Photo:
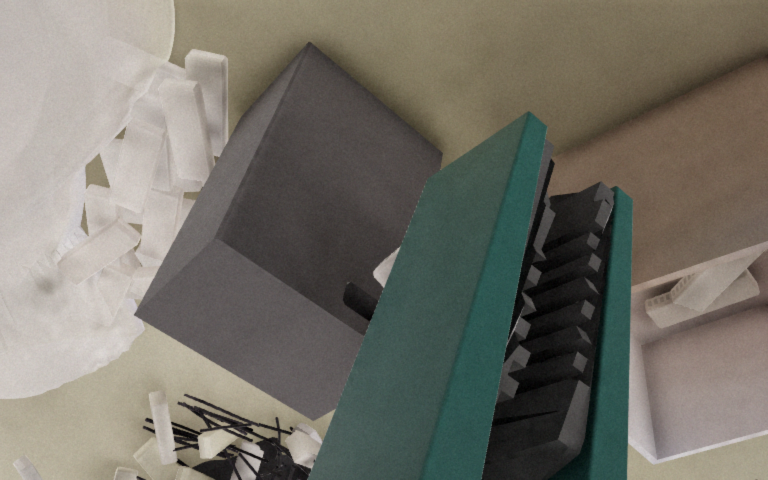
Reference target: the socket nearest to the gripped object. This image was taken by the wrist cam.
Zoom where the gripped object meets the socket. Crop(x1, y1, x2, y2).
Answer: crop(290, 230, 460, 400)
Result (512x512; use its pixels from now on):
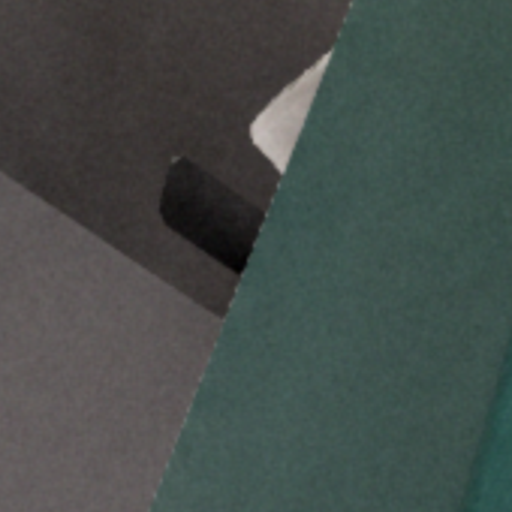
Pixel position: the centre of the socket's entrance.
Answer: (227, 226)
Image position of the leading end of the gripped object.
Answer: (308, 174)
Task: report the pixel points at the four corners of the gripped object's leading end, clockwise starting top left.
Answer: (269, 97), (375, 212), (348, 253), (238, 135)
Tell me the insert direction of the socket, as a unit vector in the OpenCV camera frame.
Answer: [-0.65, 0.48, 0.59]
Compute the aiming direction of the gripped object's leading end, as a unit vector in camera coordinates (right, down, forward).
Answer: [-0.65, 0.55, 0.52]
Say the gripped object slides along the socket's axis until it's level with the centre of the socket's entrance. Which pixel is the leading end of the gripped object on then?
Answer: (189, 254)
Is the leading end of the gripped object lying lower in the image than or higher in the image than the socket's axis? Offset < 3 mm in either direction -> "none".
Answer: none
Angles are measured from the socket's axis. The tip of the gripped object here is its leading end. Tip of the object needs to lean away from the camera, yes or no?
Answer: Yes
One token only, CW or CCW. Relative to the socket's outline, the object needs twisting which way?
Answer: CCW
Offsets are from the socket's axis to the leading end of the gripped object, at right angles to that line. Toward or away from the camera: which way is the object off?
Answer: Toward the camera
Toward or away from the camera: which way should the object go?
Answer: Away from the camera
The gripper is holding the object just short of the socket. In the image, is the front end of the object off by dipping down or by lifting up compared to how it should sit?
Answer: down
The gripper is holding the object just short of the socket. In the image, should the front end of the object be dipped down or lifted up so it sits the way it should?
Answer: up
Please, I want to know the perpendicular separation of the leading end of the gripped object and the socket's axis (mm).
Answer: 5.0 mm
